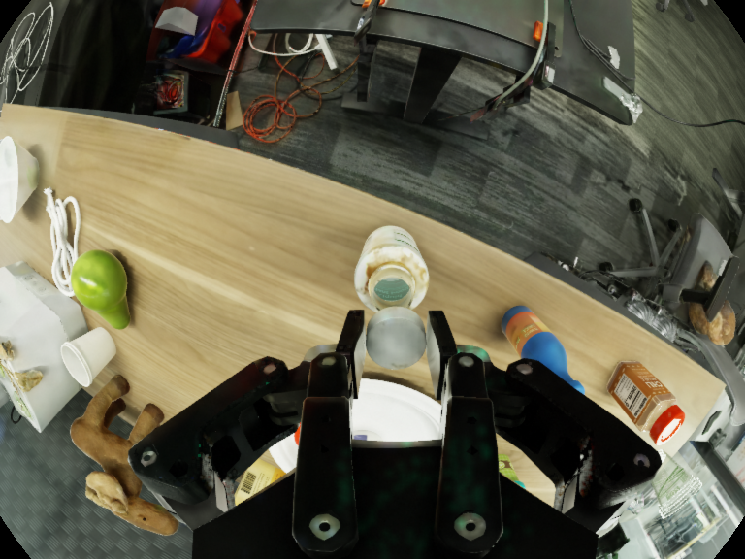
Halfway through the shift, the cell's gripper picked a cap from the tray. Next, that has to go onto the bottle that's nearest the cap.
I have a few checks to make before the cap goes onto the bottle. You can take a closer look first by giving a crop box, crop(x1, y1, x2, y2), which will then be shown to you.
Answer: crop(320, 260, 470, 410)
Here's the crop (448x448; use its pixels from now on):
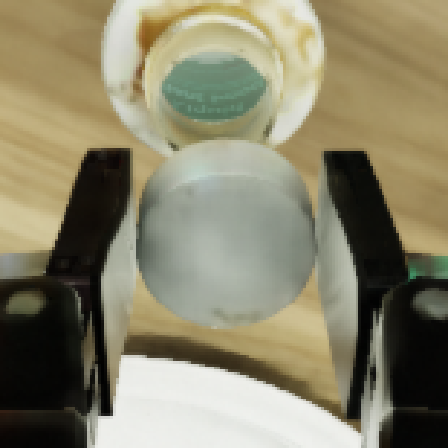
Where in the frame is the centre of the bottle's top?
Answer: [214, 106]
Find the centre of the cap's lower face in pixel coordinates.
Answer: [225, 217]
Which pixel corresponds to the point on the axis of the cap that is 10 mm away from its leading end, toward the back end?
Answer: [226, 250]
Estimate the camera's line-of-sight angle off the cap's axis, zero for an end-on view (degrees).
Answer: 29°
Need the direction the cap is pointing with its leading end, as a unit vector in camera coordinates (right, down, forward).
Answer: [0.05, -0.32, 0.94]
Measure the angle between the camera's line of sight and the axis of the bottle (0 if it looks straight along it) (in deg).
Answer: 22°
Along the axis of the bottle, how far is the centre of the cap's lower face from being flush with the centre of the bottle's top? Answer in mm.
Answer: 15.8 mm
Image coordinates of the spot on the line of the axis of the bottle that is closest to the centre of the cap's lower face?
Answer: [215, 146]
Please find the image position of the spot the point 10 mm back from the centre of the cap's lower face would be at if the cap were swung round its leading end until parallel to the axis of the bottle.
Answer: [226, 250]
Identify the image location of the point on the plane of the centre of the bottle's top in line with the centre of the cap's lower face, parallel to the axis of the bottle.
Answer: [223, 172]
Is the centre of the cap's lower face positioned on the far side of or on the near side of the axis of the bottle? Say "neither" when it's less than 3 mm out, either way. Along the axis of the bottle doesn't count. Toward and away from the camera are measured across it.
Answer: Far side
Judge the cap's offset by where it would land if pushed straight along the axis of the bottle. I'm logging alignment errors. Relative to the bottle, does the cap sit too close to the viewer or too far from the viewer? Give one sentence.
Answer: It sits too far from the viewer.
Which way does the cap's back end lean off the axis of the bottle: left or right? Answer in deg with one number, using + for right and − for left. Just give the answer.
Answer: 0
